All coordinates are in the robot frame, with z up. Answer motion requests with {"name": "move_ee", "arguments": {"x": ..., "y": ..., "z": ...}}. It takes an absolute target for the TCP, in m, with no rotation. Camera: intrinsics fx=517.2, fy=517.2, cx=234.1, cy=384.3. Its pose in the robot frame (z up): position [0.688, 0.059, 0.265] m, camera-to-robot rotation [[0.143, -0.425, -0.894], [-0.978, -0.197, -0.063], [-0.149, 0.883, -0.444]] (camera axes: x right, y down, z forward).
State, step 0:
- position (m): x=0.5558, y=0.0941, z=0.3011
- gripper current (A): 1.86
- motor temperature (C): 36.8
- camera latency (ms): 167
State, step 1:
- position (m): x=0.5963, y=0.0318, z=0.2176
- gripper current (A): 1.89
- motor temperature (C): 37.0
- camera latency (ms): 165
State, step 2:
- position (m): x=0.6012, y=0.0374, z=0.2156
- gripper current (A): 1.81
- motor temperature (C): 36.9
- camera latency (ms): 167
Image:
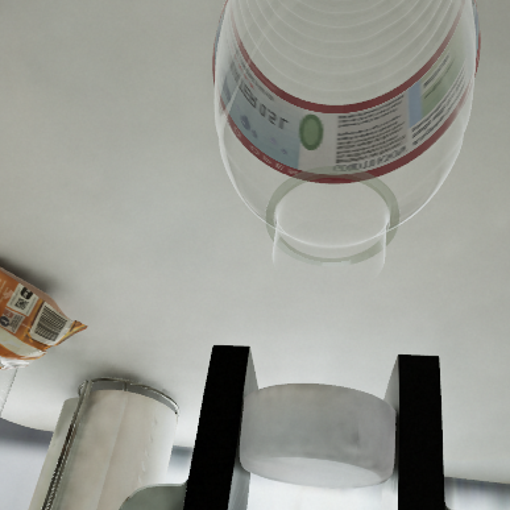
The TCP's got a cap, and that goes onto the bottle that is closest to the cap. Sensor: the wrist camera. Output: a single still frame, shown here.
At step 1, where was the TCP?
x=0.5963, y=0.0318, z=0.2176
